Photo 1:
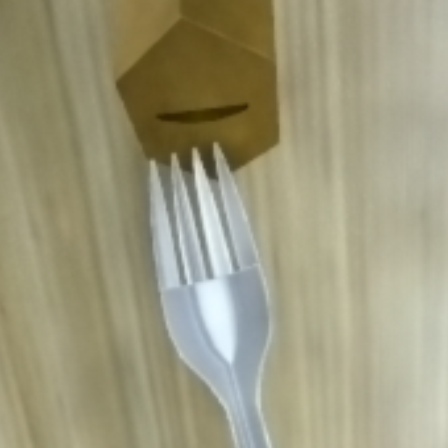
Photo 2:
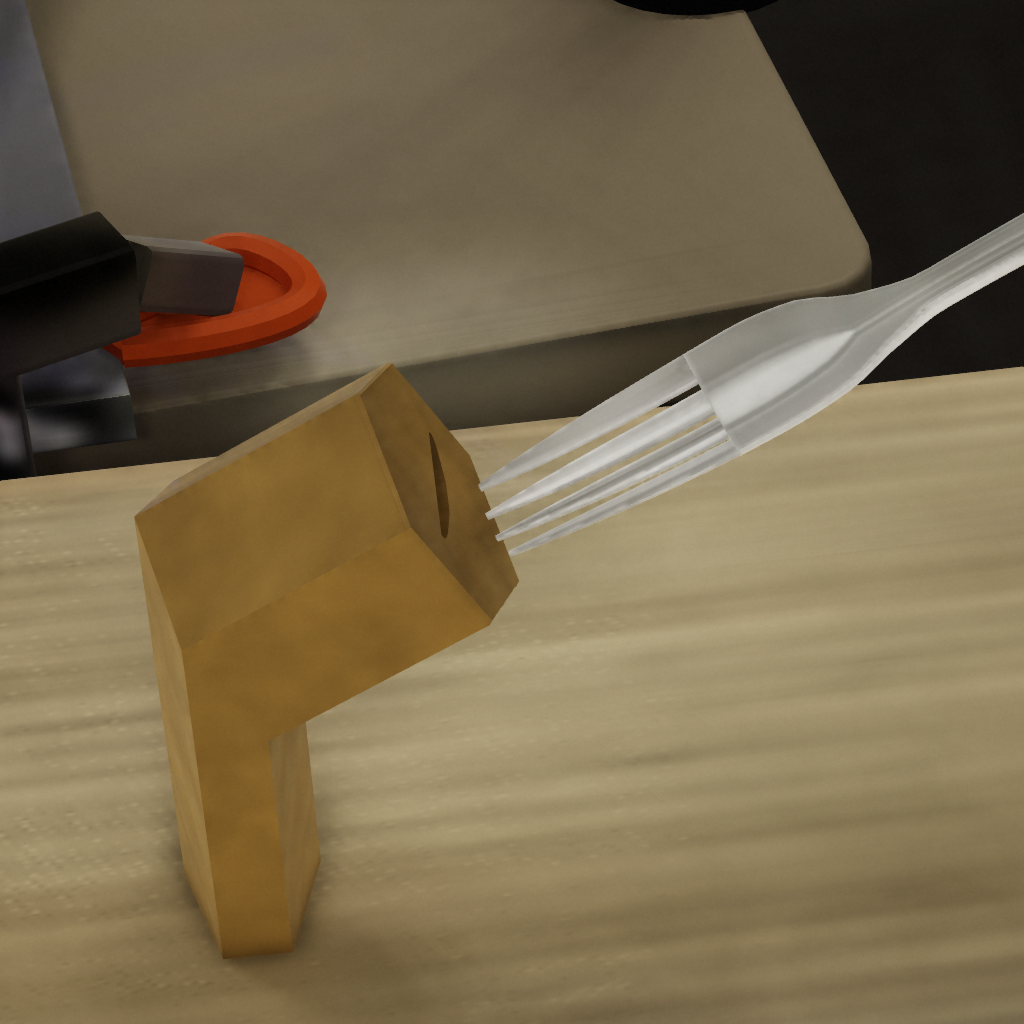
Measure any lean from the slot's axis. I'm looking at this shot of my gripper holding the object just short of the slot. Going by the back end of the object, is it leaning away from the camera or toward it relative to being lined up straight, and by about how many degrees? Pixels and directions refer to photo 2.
Away from the camera, 13°

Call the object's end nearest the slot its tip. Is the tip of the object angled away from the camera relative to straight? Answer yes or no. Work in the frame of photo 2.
no

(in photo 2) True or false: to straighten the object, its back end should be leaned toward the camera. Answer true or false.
true

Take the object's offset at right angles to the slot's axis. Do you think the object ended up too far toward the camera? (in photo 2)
Yes

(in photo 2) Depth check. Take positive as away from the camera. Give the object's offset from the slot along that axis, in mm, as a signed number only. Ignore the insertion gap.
-2.1

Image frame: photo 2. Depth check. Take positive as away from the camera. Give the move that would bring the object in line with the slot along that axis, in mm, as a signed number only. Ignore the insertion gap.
+2.1

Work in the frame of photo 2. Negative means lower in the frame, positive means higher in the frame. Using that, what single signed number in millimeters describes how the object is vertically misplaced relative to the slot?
-7.7 mm

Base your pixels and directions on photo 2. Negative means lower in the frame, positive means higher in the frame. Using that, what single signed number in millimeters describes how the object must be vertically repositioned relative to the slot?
+7.7 mm

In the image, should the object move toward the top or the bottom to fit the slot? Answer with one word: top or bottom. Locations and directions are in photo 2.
top
